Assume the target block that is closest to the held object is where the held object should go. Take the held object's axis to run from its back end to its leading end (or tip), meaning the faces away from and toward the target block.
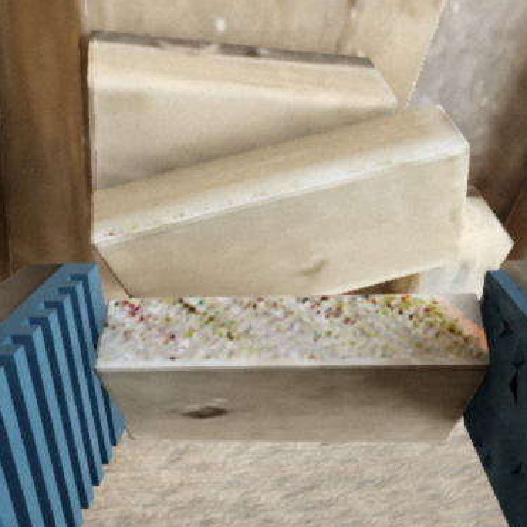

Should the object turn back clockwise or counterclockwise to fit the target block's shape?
counterclockwise
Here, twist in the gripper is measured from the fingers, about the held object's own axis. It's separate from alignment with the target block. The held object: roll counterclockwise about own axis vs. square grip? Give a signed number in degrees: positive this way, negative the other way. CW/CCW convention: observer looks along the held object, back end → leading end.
+1
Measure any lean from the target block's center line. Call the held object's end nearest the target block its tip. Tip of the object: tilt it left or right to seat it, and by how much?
Left by 14°
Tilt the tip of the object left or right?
Left
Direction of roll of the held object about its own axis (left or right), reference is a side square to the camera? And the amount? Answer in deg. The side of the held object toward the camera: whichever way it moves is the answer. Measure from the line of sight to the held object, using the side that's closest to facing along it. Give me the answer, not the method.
Left, 3°
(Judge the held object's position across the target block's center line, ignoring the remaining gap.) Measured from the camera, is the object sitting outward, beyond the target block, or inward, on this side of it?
Outward
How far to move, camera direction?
3.6 mm toward the camera.
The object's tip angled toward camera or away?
toward
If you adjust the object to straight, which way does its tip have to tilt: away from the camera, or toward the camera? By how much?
Away from the camera, 7 degrees
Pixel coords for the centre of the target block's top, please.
(294, 254)
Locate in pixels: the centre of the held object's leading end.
(287, 341)
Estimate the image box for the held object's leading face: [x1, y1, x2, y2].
[95, 290, 478, 380]
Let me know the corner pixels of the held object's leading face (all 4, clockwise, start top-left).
(95, 292), (478, 290), (442, 380), (142, 380)
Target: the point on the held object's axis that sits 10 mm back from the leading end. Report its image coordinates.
(286, 406)
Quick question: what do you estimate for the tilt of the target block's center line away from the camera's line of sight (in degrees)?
42°
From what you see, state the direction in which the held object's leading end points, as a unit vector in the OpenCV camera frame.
[0.02, -0.86, 0.50]
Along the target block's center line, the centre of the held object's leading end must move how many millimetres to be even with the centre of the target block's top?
12.8 mm
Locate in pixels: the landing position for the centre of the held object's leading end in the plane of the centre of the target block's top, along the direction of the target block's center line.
(270, 279)
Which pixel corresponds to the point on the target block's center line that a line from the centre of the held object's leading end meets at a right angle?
(314, 315)
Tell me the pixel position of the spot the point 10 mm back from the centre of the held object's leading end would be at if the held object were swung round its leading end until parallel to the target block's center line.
(303, 398)
